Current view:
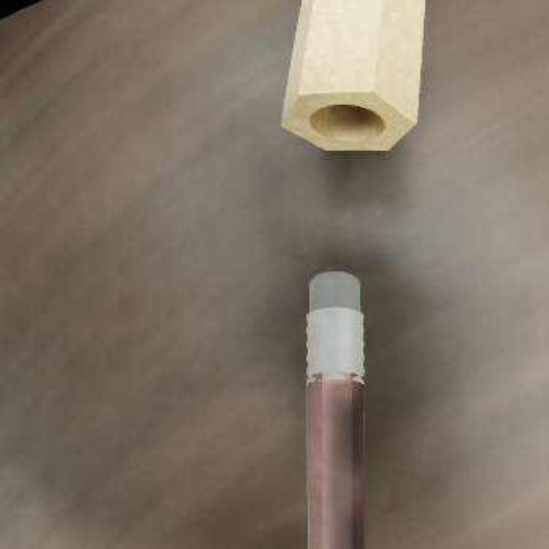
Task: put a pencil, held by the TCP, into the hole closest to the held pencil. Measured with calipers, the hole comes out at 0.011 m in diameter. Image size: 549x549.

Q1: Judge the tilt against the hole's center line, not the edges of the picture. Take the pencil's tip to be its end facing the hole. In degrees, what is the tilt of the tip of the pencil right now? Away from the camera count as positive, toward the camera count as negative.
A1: +5.5°
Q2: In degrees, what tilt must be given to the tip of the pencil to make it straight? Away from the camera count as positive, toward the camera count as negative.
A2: -5.5°
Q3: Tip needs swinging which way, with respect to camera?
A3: Toward the camera.
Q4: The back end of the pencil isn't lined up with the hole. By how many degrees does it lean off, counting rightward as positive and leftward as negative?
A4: +5.4°
